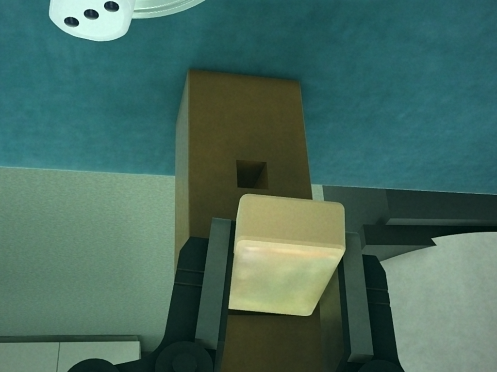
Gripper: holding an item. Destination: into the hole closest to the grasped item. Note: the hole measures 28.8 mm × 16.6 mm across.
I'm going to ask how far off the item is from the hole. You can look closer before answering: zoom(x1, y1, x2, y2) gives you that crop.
zoom(130, 122, 380, 372)
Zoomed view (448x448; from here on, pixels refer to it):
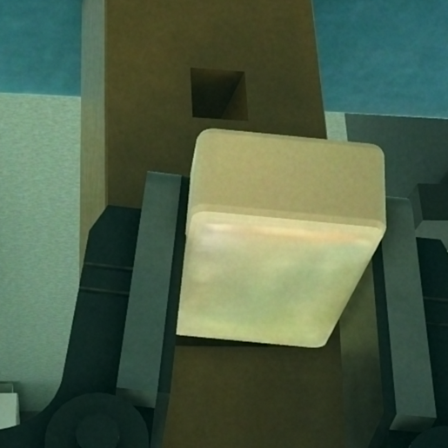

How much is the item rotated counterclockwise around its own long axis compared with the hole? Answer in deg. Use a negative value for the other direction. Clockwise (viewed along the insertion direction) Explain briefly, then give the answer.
Across its leading end, its midline runs from [171, 298] to [320, 314]
Matched to the hole, that would run from [170, 307] to [320, 305]
So it's rolled about 8° clockwise
Final answer: -8

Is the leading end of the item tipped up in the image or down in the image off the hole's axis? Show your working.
Leading end at [246, 306]
30 mm back along its center line: [273, 219]
If it were straight, that would be at [299, 241]
The difference has a component of 20.3 px up in the image
At about 6.46 px/mm, that's 20.3 / 6.46 = 3.1 mm
Its rear end leans asin(3.1 / 30) = 6° that way, so its leading end points down in the image
Final answer: down

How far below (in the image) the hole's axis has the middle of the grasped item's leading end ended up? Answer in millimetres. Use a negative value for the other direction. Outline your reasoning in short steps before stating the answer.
Leading end at [246, 306], hole at [231, 303]
Gap along the axis ≈ 19.8 mm
Pushed straight in, it lands at [218, 340]
Its miss has a component of 37.8 px down in the image
Scale that way ≈ 5.24 px/mm
Offset = 37.8 / 5.24 = 7.2 mm
Final answer: 7.2
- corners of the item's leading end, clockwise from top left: [174, 261], [321, 277], [320, 353], [167, 336]
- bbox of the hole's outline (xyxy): [154, 258, 309, 348]
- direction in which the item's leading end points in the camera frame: [-0.10, 0.57, 0.82]
